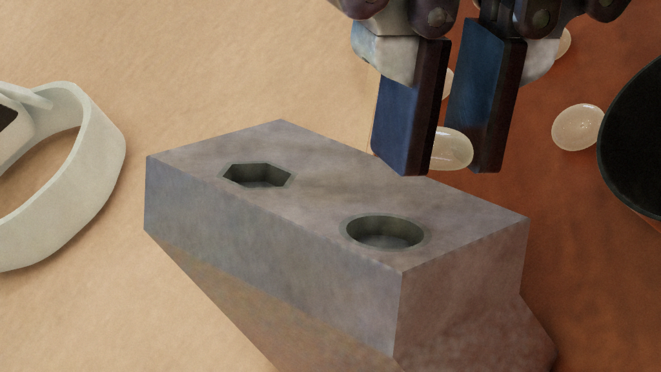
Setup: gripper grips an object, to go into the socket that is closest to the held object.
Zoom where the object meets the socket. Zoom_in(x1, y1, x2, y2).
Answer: zoom_in(320, 40, 610, 330)
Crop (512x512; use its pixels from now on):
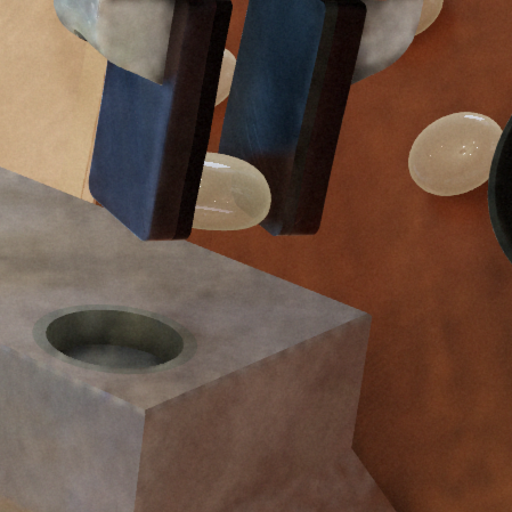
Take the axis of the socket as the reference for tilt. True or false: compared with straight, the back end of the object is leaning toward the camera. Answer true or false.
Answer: false
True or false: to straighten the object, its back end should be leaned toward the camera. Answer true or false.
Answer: true
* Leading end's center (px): [204, 220]
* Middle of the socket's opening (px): [114, 338]
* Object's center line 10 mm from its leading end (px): [211, 156]
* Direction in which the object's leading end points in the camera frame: [-0.09, 0.96, 0.26]
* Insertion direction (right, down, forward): [-0.09, 0.92, 0.38]
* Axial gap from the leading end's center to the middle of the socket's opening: 20.8 mm
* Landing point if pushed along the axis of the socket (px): [188, 344]
